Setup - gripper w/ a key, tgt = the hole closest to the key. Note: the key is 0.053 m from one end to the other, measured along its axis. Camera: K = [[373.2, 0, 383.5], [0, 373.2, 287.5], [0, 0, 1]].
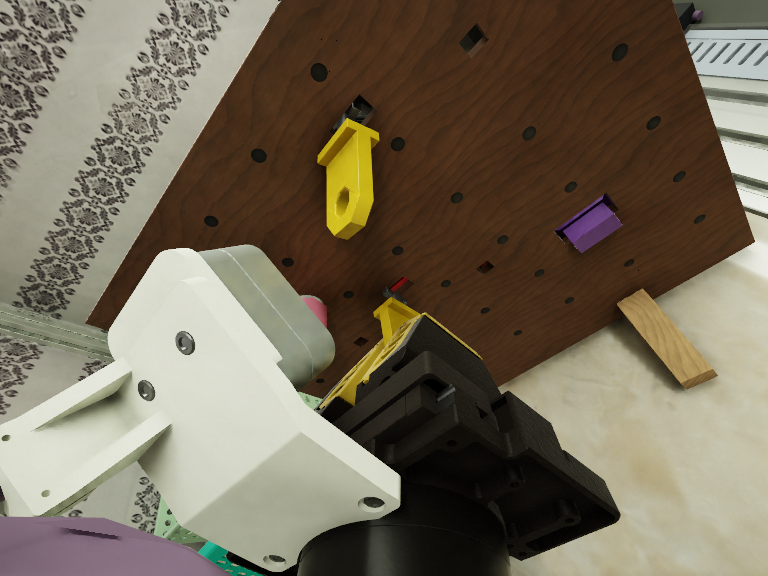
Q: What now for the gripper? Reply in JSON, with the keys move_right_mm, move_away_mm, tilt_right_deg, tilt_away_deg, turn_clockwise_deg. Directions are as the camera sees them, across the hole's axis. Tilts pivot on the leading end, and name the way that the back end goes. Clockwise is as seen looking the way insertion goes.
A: {"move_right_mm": 2.6, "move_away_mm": 0.2, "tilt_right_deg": 0, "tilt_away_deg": 3, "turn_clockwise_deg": 0}
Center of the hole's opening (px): (397, 289)
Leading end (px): (394, 294)
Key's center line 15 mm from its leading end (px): (398, 313)
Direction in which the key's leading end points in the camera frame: [-0.12, -0.67, 0.74]
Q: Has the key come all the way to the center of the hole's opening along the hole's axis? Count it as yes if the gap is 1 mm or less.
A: No
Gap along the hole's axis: 4 mm
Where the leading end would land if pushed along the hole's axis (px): (393, 289)
